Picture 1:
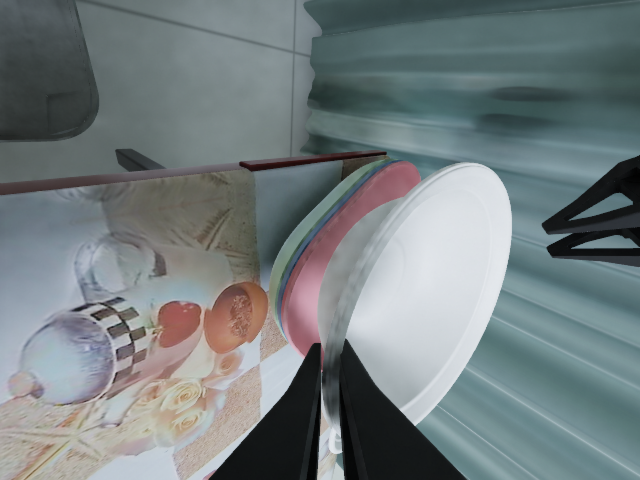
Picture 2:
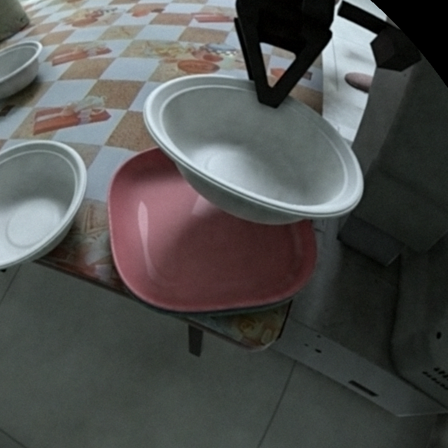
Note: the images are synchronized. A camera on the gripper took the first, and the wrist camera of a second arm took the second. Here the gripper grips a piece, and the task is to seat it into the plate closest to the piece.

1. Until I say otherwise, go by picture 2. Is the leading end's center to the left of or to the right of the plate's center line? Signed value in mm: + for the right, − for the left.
23.1

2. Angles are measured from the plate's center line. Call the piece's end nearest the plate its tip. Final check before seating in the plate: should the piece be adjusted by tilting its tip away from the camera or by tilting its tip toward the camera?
It should be adjusted by tilting its tip 7° away from the camera.

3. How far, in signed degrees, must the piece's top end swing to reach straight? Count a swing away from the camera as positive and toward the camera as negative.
-7°

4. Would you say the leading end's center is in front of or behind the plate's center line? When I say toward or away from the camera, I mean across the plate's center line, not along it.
Behind

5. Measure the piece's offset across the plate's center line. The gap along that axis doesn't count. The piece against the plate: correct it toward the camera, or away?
toward the camera

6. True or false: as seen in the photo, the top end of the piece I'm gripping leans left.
False
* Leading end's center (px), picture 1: (373, 278)
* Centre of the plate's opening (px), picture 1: (372, 276)
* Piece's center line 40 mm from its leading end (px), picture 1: (435, 311)
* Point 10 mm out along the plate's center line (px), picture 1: (383, 282)
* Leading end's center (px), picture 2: (245, 176)
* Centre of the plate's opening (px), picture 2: (209, 209)
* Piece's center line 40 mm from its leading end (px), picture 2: (259, 129)
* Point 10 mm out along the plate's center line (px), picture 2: (209, 200)
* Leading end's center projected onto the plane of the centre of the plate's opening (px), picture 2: (243, 190)
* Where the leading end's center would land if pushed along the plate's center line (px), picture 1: (352, 267)
